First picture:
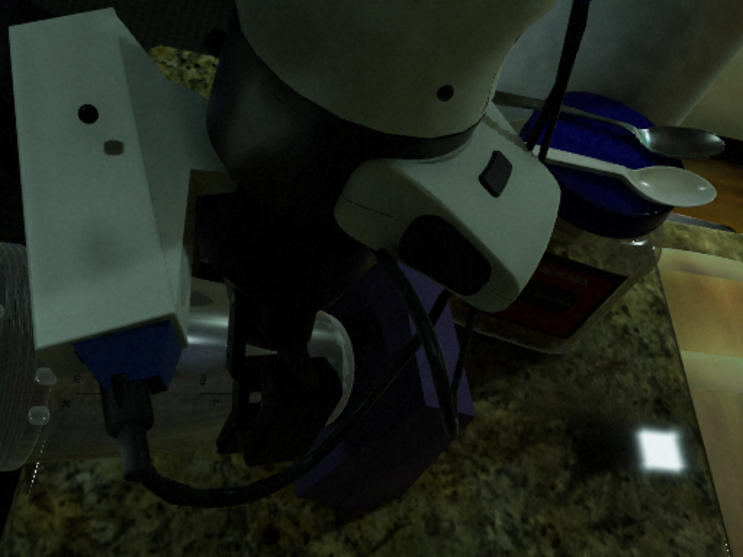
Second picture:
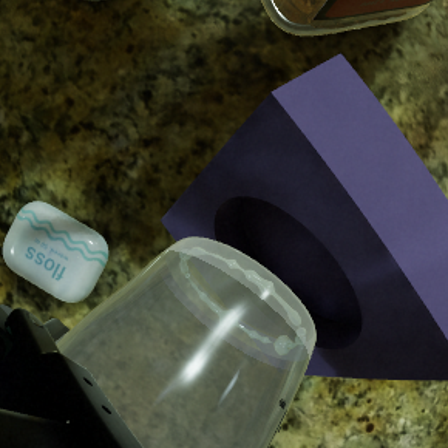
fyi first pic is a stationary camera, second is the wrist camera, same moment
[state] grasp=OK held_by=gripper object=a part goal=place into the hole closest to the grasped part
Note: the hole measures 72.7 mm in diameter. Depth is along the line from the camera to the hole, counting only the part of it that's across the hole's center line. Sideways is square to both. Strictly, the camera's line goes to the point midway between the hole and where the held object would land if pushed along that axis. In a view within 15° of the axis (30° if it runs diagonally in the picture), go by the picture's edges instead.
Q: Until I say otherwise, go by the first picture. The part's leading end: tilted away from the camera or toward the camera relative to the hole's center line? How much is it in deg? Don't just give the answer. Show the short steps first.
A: Leading end at (322, 369)
50 mm back along its center line: (249, 366)
If it were straight, that would be at (247, 352)
The difference has a component of 4.3 px toward the camera
At about 0.74 px/mm, that's 4.3 / 0.74 = 5.8 mm
Its rear end leans asin(5.8 / 50) = 7° that way, so its leading end points away from the camera
Answer: 7° away

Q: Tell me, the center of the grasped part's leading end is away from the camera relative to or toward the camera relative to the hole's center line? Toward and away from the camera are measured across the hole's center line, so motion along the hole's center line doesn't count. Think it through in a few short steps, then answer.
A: The first picture: leading end at (322, 369), hole at (347, 367)
The second picture: leading end at (246, 293), hole at (281, 279)
Let g be the gap along the axis, d the offset away from the first picture's camera, and s the offset downward in the first picture
s ≈ 5.0 mm
In the first picture it looks 14.3 mm out along the axis: 0.85 g + 0.53 d = 14.3
In the second picture it looks -5.3 mm across the axis (down is positive): -0.74 d + 0.67 s = -5.3
Solving: g = 9.5 mm, d = 11.7 mm
Answer: Away

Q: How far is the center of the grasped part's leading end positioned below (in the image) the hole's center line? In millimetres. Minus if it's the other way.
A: 5.0

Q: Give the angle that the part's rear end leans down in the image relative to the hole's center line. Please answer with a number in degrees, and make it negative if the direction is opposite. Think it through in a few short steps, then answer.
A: Leading end at (322, 369)
50 mm back along its center line: (249, 366)
If it were straight, that would be at (247, 352)
The difference has a component of 12.8 px down in the image
At about 1.82 px/mm, that's 12.8 / 1.82 = 7.0 mm
Its rear end leans asin(7.0 / 50) = 8° that way, so its leading end points up in the image
Answer: 8
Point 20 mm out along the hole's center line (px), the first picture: (319, 360)
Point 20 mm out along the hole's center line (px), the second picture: (244, 312)
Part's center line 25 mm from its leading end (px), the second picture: (208, 341)
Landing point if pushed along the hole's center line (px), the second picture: (262, 278)
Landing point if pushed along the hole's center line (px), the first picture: (335, 372)
